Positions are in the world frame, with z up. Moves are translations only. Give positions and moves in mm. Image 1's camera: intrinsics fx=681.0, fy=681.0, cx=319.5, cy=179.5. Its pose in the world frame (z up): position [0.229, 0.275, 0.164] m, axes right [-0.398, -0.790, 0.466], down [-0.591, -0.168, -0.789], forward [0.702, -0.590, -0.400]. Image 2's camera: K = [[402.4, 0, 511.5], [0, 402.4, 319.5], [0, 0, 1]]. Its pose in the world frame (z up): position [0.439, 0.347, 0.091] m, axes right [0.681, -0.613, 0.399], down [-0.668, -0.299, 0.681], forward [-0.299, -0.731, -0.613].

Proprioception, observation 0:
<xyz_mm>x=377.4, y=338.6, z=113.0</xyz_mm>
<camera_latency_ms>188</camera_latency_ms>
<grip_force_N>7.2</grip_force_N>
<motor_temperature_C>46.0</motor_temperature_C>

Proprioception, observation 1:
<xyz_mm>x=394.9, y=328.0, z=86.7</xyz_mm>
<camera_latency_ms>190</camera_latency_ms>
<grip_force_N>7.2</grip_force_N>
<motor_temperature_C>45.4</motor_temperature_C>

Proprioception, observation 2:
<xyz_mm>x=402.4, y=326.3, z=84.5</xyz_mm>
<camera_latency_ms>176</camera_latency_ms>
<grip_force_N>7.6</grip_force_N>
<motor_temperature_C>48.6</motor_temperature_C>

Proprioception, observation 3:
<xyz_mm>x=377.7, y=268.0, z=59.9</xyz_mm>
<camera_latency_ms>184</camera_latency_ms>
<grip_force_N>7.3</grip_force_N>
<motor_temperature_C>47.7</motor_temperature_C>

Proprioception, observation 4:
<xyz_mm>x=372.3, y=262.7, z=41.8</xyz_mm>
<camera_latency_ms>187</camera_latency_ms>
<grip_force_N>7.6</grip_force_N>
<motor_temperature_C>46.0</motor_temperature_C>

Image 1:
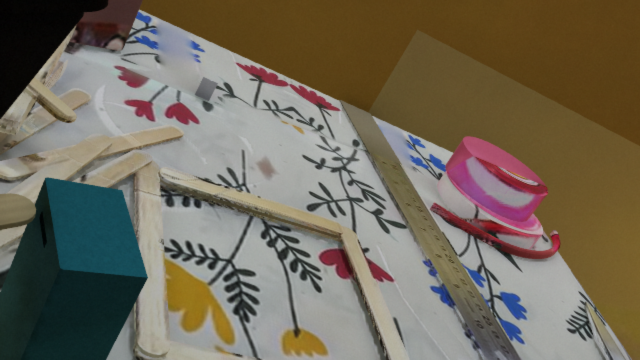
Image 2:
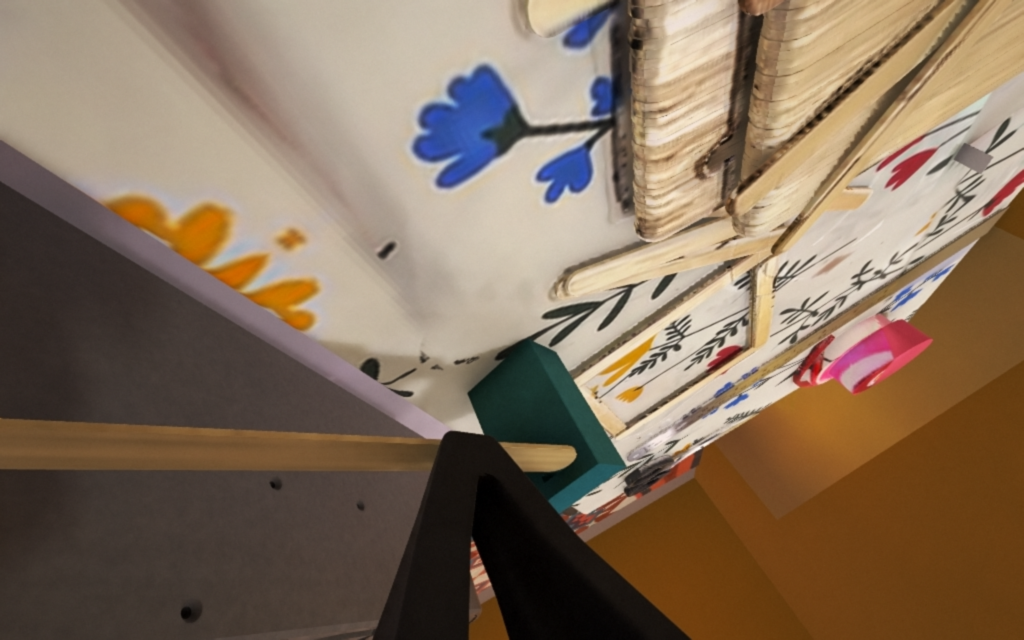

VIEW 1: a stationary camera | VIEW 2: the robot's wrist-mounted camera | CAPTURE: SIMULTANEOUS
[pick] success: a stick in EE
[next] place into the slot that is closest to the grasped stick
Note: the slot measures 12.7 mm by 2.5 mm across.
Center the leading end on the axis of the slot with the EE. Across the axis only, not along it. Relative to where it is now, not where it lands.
x=-7.8, y=0.1, z=-1.2
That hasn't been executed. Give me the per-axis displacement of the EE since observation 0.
x=-5.1, y=-75.9, z=-71.2
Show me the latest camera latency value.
187 ms
